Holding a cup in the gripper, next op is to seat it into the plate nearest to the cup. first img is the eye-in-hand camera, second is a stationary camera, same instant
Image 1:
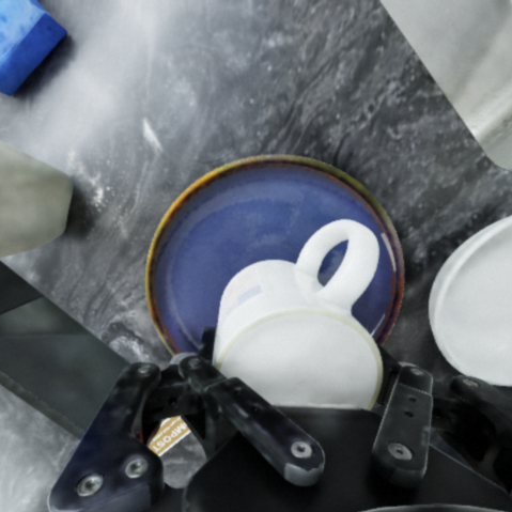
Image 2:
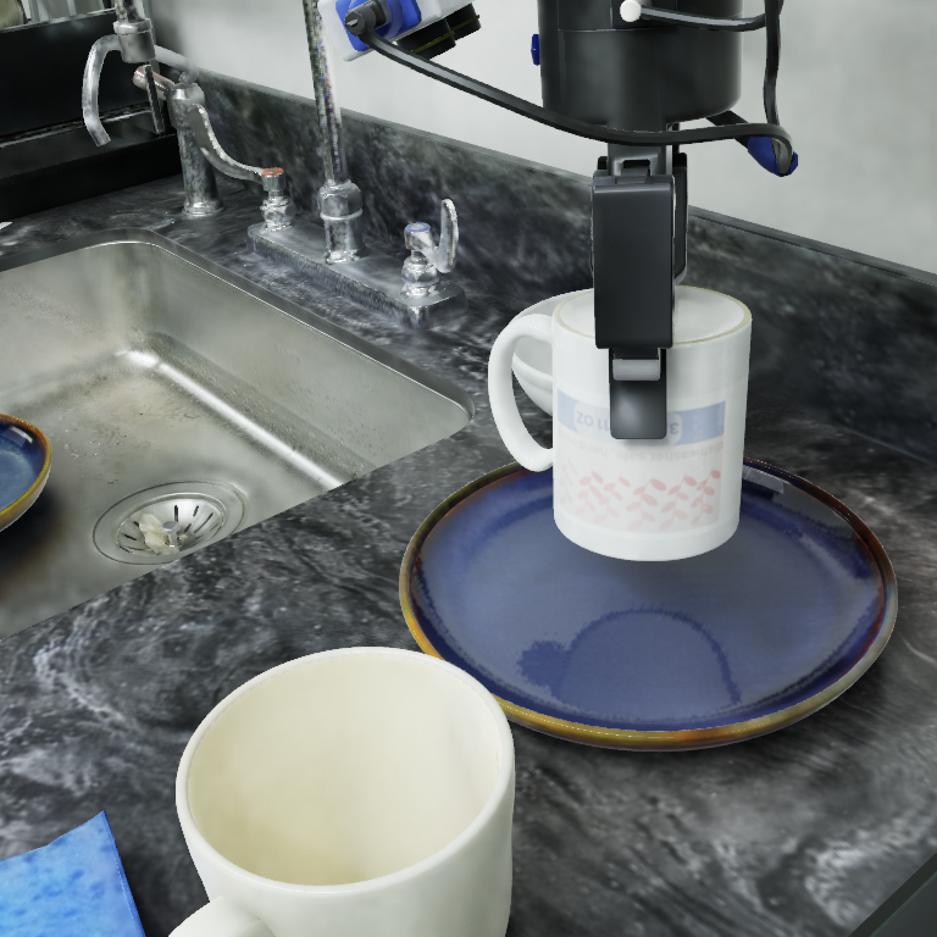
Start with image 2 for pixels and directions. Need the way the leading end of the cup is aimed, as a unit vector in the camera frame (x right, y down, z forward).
[0.04, 0.90, 0.43]

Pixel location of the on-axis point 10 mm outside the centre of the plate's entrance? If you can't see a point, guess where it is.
[641, 545]

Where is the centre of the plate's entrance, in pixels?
[641, 563]

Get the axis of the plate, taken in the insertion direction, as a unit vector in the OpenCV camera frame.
[0.07, 0.85, 0.52]

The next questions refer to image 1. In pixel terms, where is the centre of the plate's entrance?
[269, 298]

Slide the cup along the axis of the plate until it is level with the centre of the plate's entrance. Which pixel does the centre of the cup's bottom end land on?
[270, 300]

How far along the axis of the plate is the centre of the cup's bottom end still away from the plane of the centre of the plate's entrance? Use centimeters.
2.48 cm

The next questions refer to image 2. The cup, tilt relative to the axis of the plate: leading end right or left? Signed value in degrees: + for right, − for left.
-1

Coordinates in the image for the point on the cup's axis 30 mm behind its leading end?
[646, 455]

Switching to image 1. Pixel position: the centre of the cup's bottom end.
[271, 310]

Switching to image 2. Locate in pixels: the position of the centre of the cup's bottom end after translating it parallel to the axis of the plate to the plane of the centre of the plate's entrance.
[644, 561]

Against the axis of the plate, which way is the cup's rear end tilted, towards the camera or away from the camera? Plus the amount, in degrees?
away, 6°

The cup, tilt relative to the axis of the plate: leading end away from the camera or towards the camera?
towards

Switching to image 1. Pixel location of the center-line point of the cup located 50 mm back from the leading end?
[281, 341]

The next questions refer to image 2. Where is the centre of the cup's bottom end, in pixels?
[645, 516]

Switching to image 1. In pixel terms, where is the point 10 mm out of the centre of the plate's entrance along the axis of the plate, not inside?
[269, 302]

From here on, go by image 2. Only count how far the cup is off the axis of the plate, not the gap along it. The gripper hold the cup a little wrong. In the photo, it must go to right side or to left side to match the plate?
Left side

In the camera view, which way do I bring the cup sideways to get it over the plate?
To the left
